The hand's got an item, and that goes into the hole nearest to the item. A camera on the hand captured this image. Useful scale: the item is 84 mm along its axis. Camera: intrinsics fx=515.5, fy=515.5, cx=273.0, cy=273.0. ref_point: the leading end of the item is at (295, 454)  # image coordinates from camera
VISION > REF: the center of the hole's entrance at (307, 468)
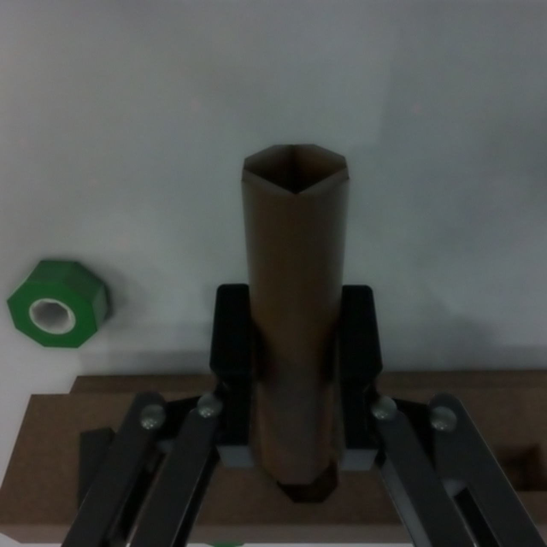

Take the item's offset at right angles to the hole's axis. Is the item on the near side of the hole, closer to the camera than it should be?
No
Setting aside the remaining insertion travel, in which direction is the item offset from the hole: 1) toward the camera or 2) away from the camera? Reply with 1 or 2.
2
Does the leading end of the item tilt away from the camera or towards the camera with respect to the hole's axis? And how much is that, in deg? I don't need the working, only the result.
12° towards
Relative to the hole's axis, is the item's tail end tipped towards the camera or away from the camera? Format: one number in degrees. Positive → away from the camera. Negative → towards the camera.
12
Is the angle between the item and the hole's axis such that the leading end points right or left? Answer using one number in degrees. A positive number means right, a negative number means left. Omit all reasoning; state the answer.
0
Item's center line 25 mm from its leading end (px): (295, 395)
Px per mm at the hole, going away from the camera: 3.8
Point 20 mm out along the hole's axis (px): (307, 440)
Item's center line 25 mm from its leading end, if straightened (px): (294, 414)
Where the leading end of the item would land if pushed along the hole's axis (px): (295, 461)
